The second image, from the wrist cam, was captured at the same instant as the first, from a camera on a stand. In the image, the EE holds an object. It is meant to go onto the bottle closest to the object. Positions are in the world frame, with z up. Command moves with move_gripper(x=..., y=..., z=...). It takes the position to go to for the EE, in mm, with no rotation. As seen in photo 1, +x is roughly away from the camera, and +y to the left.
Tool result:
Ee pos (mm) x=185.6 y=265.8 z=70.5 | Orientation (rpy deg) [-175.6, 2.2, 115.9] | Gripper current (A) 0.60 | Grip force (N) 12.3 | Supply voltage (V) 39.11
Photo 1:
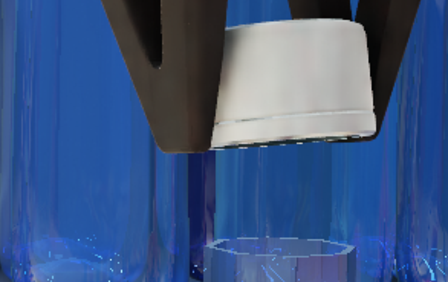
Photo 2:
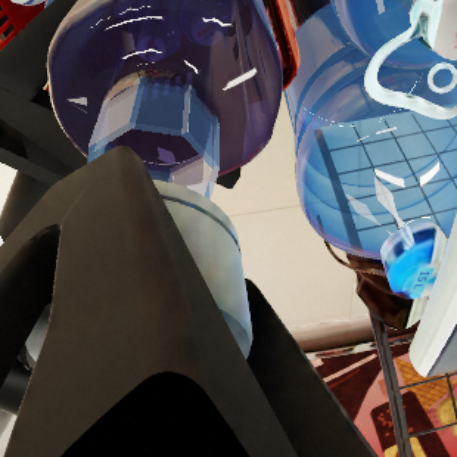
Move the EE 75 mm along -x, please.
move_gripper(x=110.6, y=265.8, z=70.5)
